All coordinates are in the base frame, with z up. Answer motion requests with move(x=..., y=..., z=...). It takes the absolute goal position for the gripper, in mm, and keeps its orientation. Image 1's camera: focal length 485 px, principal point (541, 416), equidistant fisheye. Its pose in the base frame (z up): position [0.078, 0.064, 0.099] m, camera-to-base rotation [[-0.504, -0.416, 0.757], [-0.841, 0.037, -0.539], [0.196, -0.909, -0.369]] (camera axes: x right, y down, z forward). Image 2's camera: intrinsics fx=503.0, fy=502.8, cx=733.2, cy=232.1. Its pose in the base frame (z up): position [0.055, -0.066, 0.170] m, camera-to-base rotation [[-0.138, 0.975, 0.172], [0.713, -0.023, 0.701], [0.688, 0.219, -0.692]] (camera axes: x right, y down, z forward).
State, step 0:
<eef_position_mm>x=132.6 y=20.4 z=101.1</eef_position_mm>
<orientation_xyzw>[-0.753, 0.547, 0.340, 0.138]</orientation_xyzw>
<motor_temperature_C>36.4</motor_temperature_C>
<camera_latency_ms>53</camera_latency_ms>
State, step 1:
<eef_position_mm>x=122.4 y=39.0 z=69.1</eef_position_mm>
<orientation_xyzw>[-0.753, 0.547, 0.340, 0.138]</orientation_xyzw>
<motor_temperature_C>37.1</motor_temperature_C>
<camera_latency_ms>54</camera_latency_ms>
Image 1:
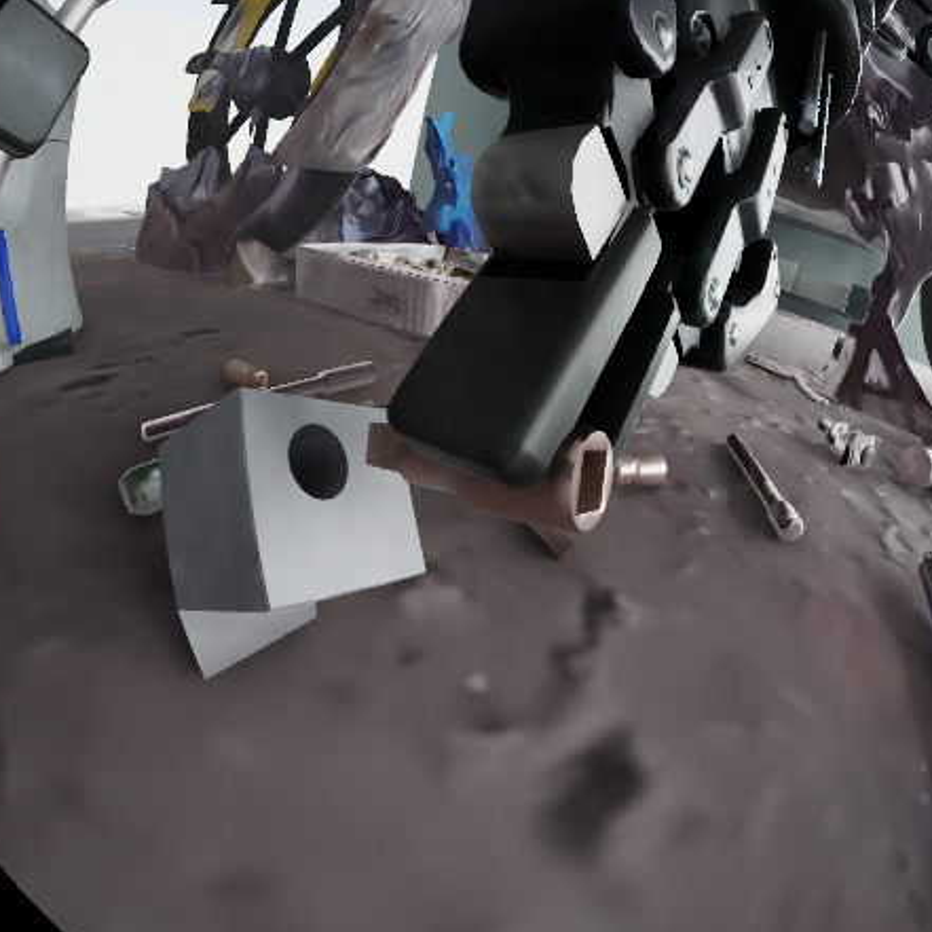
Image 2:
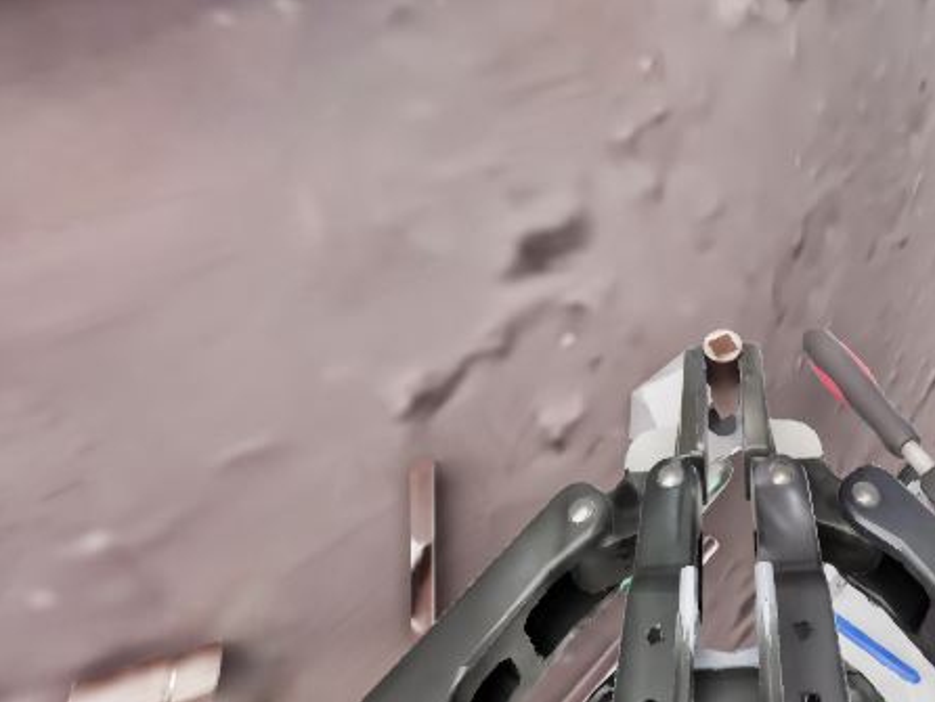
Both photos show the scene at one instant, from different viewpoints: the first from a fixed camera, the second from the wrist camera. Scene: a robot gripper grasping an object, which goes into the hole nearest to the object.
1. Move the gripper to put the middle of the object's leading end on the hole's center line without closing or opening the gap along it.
move(x=122.9, y=39.1, z=69.7)
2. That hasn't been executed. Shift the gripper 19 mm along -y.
move(x=122.4, y=20.0, z=69.1)
